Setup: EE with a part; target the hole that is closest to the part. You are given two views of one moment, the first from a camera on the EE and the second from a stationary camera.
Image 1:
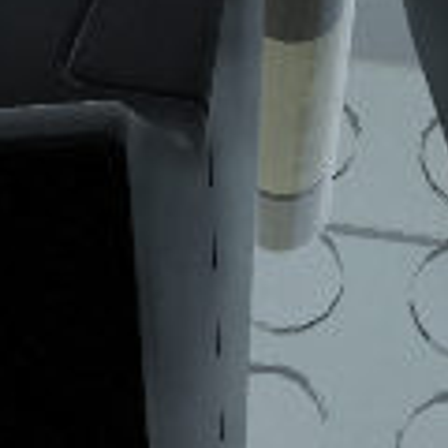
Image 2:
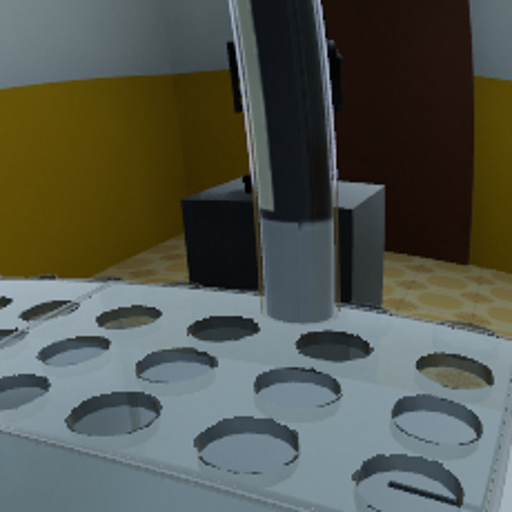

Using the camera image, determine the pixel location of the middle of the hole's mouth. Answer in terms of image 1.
(284, 271)
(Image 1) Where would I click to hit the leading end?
(279, 210)
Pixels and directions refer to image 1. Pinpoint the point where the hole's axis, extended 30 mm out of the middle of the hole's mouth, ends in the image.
(289, 142)
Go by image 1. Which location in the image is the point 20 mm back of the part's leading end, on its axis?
(285, 117)
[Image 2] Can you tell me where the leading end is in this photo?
(300, 311)
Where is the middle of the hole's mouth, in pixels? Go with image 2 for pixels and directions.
(297, 387)
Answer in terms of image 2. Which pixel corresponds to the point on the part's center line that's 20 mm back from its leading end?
(291, 146)
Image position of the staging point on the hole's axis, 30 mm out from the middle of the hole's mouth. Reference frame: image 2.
(293, 154)
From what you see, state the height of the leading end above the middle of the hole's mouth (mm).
11
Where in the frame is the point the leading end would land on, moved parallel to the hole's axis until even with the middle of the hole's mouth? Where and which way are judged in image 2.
(299, 393)
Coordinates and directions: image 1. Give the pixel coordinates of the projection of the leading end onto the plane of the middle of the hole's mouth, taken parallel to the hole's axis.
(278, 255)
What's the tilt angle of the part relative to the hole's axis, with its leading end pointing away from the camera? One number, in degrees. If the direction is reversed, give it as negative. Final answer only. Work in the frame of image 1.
0
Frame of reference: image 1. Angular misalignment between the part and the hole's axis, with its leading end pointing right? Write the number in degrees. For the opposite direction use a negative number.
-1
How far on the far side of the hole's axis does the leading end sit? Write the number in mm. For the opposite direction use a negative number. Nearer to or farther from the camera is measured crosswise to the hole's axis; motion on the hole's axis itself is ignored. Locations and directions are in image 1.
2
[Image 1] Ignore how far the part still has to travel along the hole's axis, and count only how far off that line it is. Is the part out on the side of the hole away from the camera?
Yes
